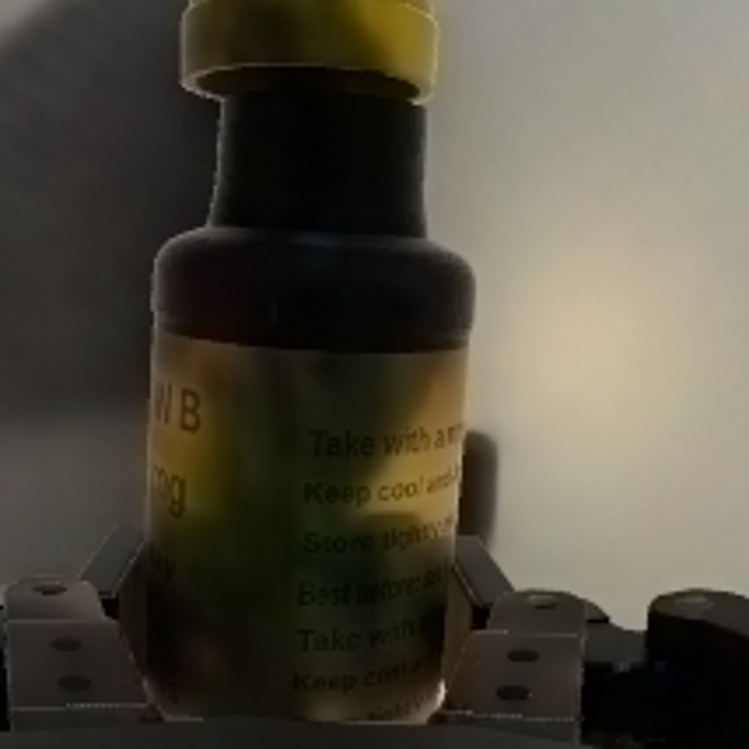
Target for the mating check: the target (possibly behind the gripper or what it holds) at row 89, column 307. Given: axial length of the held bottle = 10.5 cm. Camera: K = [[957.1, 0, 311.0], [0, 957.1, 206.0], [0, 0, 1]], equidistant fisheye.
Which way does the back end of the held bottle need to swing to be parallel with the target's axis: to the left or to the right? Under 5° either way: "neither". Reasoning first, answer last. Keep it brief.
Leading end at (325, 107)
50 mm back along its center line: (306, 429)
If it were straight, that would be at (311, 431)
The difference has a component of 5.2 px to the left
At about 6.48 px/mm, that's 5.2 / 6.48 = 0.8 mm
Its back end leans asin(0.8 / 50) = 1° that way, so its leading end points to the right
Final answer: neither
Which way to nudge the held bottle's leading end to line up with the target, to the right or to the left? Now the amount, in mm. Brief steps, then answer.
Leading end at (325, 107), target at (307, 89)
Gap along the axis ≈ 3.7 mm
Pushed straight in, it lands at (326, 84)
Its miss has a component of 18.7 px to the right
Scale that way ≈ 6.35 px/mm
Offset = 18.7 / 6.35 = 2.9 mm
Final answer: Left, 2.9 mm
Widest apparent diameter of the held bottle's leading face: 207 px
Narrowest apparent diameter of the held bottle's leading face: 30 px
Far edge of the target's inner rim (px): (307, 107)
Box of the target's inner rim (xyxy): [195, 65, 420, 107]
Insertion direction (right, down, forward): [0.04, -1.00, 0.06]
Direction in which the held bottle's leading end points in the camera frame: [0.06, -1.00, 0.04]
